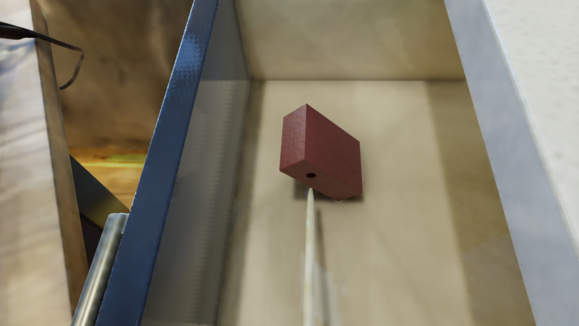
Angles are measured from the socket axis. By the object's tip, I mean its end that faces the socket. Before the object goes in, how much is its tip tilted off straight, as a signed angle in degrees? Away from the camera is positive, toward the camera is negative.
+23°

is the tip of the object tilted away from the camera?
yes

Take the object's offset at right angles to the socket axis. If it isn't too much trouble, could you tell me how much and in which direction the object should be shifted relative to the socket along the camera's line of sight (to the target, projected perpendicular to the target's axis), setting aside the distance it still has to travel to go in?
8.5 mm toward the camera
